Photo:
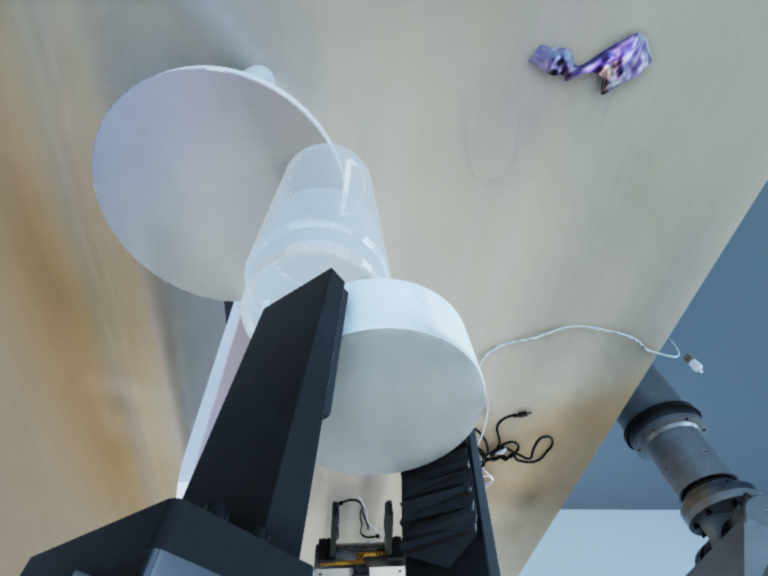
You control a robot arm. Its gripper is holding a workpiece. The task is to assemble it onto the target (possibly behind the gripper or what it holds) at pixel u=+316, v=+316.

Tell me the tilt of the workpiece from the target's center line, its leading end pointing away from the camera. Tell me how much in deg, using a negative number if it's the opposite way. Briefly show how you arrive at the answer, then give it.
If it were straight, the workpiece would be seen about 43° from end-on
It's seen about 42° from end-on
Its back end leans 43 - 42 = 1° closer to the camera, so its leading end points farther from the camera
So: 1

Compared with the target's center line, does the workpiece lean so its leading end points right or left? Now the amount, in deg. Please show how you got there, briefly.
Leading end at (375, 356)
20 mm back along its center line: (379, 397)
If it were straight, that would be at (379, 397)
The difference has a component of 0.5 px right
At about 2.98 px/mm, that's 0.5 / 2.98 = 0.2 mm
Its back end leans asin(0.2 / 20) = 1° that way, so its leading end points left
So: 1° left

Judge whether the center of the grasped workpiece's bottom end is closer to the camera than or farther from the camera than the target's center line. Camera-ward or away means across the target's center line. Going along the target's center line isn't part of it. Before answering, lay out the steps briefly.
Leading end at (375, 356), target at (316, 316)
Gap along the axis ≈ 32.8 mm
Pushed straight on, it lands at (371, 305)
Its miss has a component of 11.0 px closer to the camera
Scale that way ≈ 1.85 px/mm
Offset = 11.0 / 1.85 = 5.9 mm
So: closer
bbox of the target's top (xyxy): [240, 251, 389, 370]
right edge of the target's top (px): (390, 316)
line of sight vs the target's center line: 37°
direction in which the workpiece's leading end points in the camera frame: [-0.08, -0.54, 0.84]
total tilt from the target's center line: 1°
